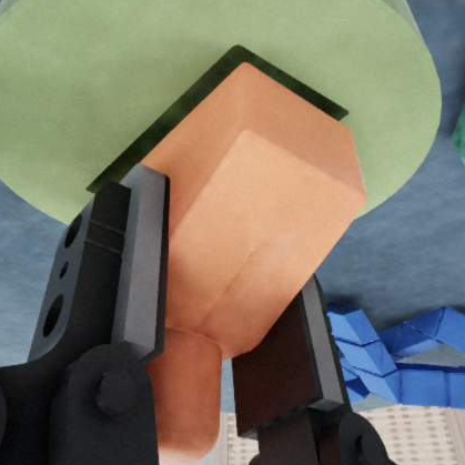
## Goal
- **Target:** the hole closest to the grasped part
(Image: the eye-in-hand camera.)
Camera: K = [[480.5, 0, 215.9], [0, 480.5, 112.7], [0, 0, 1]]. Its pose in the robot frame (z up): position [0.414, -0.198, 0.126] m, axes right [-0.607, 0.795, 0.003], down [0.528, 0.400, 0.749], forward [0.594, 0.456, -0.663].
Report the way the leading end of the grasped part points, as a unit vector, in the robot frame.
[0.02, 0.06, -1.00]
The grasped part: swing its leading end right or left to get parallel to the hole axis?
Left
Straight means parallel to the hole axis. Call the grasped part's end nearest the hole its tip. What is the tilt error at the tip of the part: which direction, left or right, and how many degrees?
Right, 2°
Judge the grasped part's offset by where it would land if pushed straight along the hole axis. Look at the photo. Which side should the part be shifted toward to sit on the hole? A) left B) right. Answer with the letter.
A
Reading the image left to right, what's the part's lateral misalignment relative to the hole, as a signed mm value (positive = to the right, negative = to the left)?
+1.6 mm
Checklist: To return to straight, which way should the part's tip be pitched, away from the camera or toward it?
The tip should be pitched 3° toward the camera.
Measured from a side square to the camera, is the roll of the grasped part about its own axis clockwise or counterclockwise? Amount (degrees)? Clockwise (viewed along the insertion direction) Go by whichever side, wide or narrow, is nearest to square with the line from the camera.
35° clockwise
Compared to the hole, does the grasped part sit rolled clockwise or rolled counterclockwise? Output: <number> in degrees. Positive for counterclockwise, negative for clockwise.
+1
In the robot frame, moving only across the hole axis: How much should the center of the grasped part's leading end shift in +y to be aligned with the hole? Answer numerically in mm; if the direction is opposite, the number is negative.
-1.6
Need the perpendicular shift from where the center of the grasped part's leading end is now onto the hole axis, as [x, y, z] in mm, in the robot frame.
[0.6, -1.6, 0.0]
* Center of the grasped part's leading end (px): (211, 169)
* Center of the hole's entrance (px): (204, 155)
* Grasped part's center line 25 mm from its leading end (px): (206, 265)
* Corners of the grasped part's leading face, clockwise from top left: (95, 203), (243, 59), (354, 127), (189, 241)
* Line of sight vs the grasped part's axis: 52°
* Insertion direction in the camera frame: [0.00, -0.75, 0.66]
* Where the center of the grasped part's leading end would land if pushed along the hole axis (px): (211, 156)
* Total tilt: 3°
